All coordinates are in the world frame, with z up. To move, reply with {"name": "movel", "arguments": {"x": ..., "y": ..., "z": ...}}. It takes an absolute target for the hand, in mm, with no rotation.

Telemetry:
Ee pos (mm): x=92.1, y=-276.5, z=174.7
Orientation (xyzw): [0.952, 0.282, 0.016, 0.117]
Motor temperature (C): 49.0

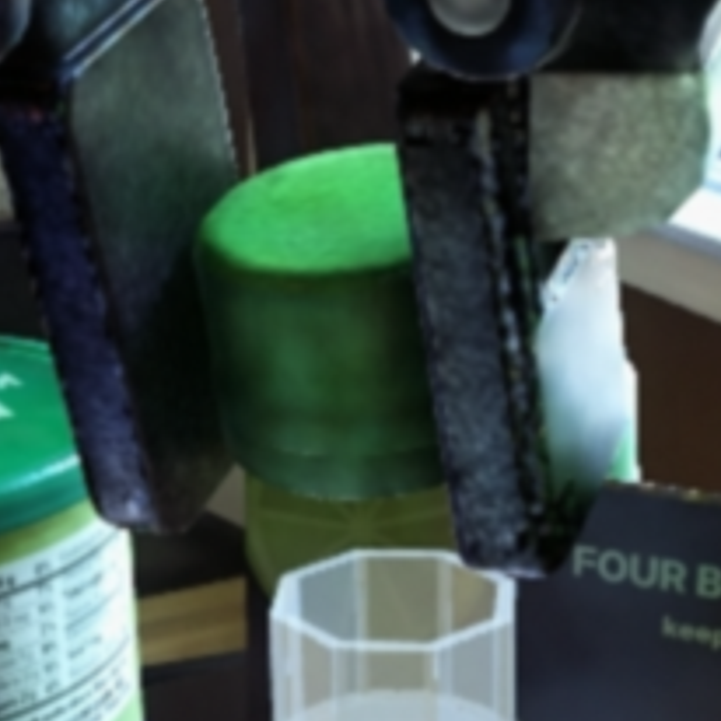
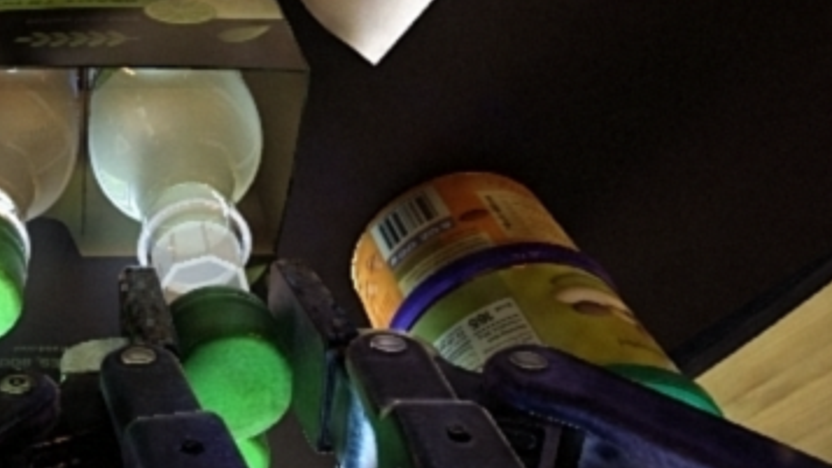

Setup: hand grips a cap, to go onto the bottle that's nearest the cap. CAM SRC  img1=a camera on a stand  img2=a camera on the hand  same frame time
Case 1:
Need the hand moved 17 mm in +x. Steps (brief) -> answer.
Now at x=92.1, y=-276.5, z=174.7
Move by x=17.0, y=0.0, z=0.0
x: 92.1 + 17.0 = 109.1
y: -276.5 + 0.0 = -276.5
z: 174.7 + 0.0 = 174.7
Final answer: {"name": "movel", "arguments": {"x": 109.1, "y": -276.5, "z": 174.7}}
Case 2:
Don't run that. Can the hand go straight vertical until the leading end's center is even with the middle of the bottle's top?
{"name": "movel", "arguments": {"x": 92.1, "y": -276.5, "z": 158.6}}
